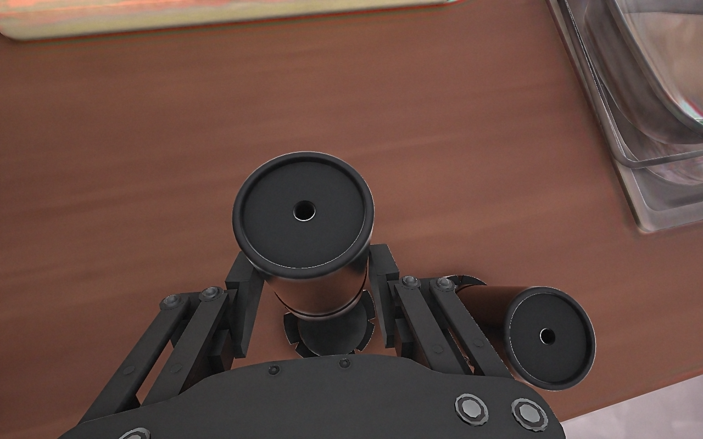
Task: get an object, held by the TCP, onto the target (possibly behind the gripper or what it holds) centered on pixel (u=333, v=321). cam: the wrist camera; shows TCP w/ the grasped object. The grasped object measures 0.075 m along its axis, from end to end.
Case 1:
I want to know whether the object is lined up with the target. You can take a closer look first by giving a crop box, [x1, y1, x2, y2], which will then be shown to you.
[200, 110, 480, 390]
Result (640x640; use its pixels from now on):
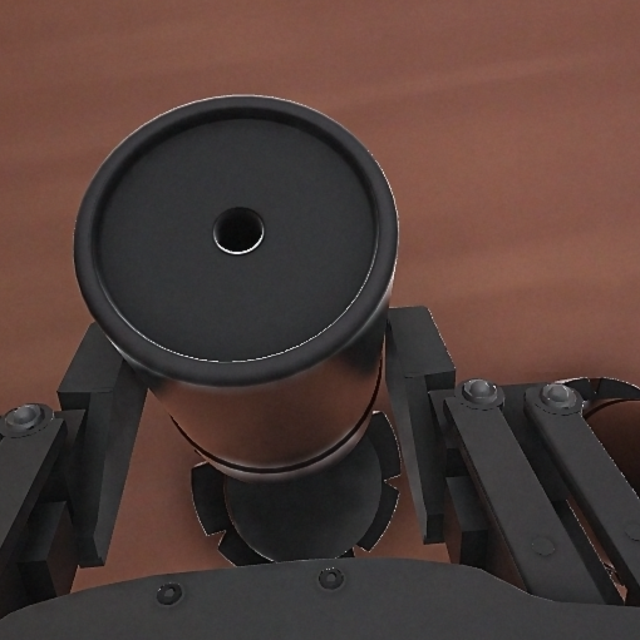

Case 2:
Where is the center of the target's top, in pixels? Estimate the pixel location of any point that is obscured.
(304, 483)

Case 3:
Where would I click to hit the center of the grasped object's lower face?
(277, 382)

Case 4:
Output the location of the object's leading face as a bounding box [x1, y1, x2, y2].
[177, 290, 376, 486]

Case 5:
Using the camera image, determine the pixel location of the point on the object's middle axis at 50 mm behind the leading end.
(255, 298)

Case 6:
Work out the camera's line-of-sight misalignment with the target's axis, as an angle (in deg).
6 deg

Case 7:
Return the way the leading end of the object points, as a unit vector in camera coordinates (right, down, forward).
[-0.02, 0.43, 0.90]

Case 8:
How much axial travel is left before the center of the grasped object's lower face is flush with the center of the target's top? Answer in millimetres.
Can't tell exactly when looking along the axis: probably 5 to 23 mm. A look from the side would settle it.

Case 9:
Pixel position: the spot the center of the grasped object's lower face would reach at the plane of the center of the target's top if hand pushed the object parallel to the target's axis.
(276, 384)

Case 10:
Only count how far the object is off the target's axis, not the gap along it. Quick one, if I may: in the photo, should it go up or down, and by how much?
Down, 21.9 mm

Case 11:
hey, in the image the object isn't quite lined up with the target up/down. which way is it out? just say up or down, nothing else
up

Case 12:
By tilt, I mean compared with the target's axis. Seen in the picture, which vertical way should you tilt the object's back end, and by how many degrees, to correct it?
Down, 13°
